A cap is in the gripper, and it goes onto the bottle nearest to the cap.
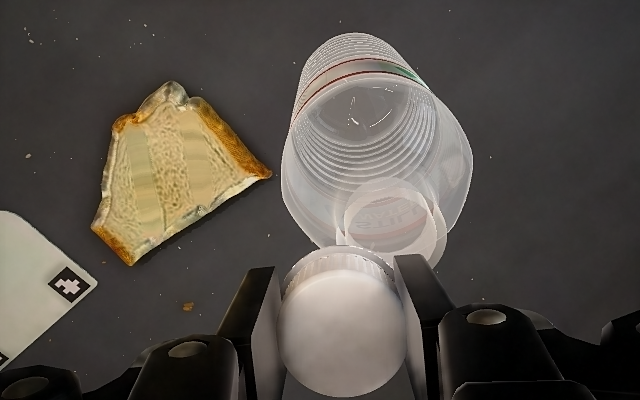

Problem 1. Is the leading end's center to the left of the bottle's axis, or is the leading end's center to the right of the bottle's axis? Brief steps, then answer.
Leading end at x=341, y=306, bottle at x=391, y=238
Gap along the axis ≈ 19.6 mm
Pushed straight on, it lands at x=339, y=262
Its miss has a component of 54.7 px left
Scale that way ≈ 4.09 px/mm
Offset = 54.7 / 4.09 = 13.4 mm
Answer: left
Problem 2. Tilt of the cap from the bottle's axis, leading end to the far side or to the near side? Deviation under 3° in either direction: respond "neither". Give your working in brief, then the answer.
Leading end at x=341, y=306
10 mm back along its center line: x=342, y=323
If it were straight, that would be at x=343, y=334
The difference has a component of 9.7 px to the near side
At about 4.25 px/mm, that's 9.7 / 4.25 = 2.3 mm
Its tail end leans asin(2.3 / 10) = 13° that way, so its leading end points to the far side
Answer: far side
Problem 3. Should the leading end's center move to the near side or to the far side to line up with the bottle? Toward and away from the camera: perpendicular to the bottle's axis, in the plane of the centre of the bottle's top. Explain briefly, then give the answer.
Leading end at x=341, y=306, bottle at x=391, y=238
Gap along the axis ≈ 19.6 mm
Pushed straight on, it lands at x=339, y=262
Its miss has a component of 16.5 px to the far side
Scale that way ≈ 3.63 px/mm
Offset = 16.5 / 3.63 = 4.5 mm
Answer: near side
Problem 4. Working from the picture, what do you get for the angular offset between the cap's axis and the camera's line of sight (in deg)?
20
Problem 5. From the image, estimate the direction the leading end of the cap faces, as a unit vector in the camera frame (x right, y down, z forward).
[0.03, -0.16, 0.99]
